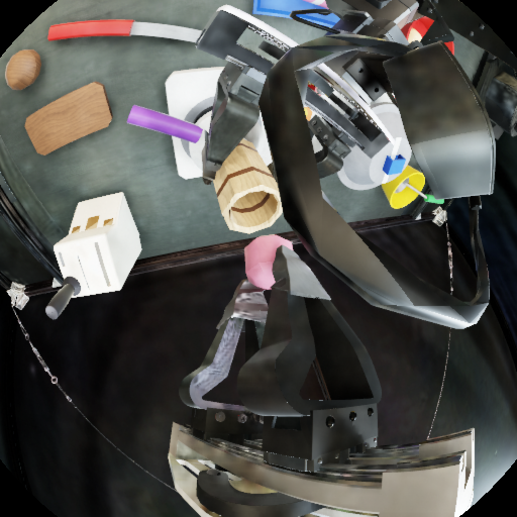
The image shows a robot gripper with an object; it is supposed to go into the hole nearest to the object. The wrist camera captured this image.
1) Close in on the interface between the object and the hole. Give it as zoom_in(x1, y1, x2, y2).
zoom_in(170, 150, 340, 320)
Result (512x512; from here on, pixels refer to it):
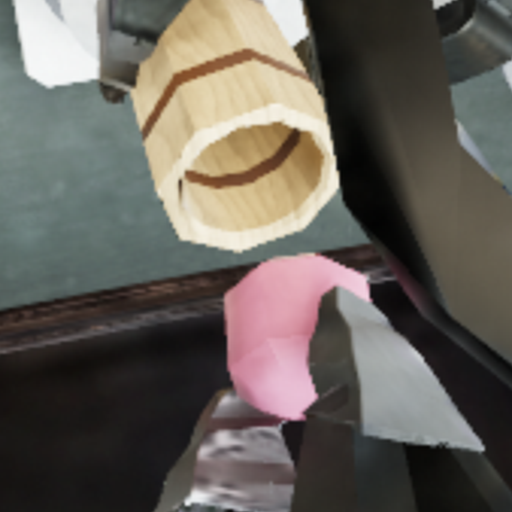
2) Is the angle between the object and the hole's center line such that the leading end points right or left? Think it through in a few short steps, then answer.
Leading end at (295, 284)
20 mm back along its center line: (305, 371)
If it were straight, that would be at (328, 367)
The difference has a component of 22.4 px left
At about 5.43 px/mm, that's 22.4 / 5.43 = 4.1 mm
Its tail end leans asin(4.1 / 20) = 12° that way, so its leading end points right
Answer: Right
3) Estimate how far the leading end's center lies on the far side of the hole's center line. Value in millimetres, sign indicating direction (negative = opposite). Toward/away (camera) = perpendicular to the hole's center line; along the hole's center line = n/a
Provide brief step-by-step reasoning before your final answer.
Leading end at (295, 284), hole at (256, 185)
Gap along the axis ≈ 29.4 mm
Pushed straight in, it lands at (254, 184)
Its miss has a component of 1.4 px toward the camera
Scale that way ≈ 3.03 px/mm
Offset = 1.4 / 3.03 = 0.5 mm
Answer: -0.5
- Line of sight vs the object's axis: 54°
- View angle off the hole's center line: 47°
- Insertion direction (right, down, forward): [-0.28, -0.80, 0.53]
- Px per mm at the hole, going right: 4.4
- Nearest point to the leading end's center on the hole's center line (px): (296, 285)
